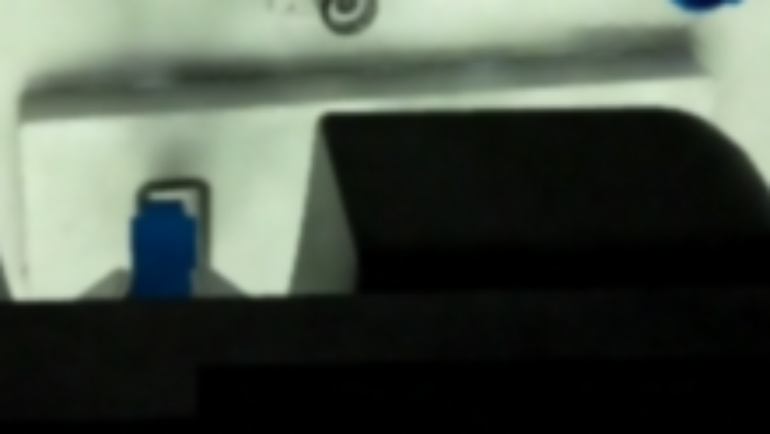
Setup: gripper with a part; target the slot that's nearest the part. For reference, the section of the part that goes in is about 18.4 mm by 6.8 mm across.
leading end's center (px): (162, 254)
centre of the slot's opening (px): (173, 241)
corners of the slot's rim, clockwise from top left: (150, 193), (196, 190), (196, 287), (151, 291)
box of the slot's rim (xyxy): [150, 190, 196, 291]
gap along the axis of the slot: 6.4 mm
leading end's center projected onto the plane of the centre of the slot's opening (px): (159, 228)
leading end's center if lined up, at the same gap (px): (178, 267)
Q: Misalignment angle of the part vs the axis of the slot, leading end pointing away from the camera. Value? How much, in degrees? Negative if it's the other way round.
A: 14
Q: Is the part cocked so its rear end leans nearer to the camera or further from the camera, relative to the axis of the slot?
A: nearer
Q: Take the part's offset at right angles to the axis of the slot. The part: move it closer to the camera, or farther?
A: Farther
